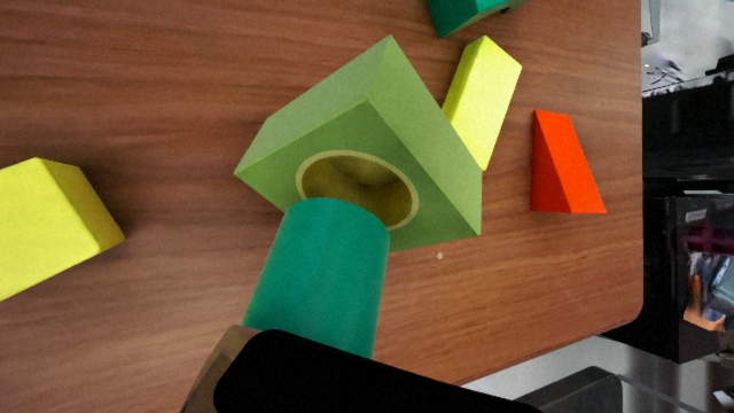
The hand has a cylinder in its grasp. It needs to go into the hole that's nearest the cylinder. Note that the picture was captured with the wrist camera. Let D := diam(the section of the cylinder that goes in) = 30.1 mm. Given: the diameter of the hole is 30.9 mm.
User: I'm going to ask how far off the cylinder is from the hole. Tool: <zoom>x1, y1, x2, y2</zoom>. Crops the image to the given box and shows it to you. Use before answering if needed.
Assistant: <zoom>220, 113, 520, 413</zoom>
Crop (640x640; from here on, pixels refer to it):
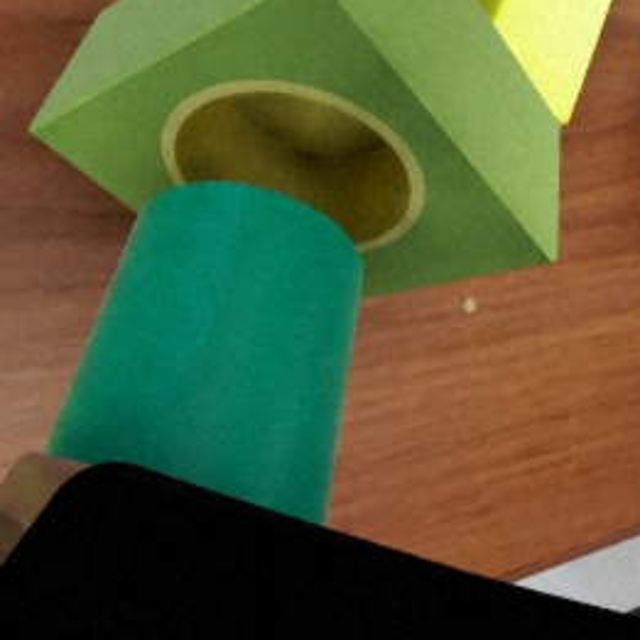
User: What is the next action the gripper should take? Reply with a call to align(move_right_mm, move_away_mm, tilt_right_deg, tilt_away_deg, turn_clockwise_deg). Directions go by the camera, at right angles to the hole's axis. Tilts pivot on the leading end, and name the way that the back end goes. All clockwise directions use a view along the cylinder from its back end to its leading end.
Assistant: align(2.1, -7.1, -2, 1, 0)
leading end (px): x=250, y=251
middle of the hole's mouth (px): x=290, y=179
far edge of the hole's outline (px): x=270, y=240
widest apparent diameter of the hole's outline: 243 px
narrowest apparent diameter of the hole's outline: 146 px
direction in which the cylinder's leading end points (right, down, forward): [0.18, -0.78, 0.60]
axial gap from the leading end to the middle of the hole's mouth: 8 mm
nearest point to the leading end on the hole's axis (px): x=275, y=228
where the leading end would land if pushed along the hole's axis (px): x=265, y=204
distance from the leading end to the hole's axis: 7 mm
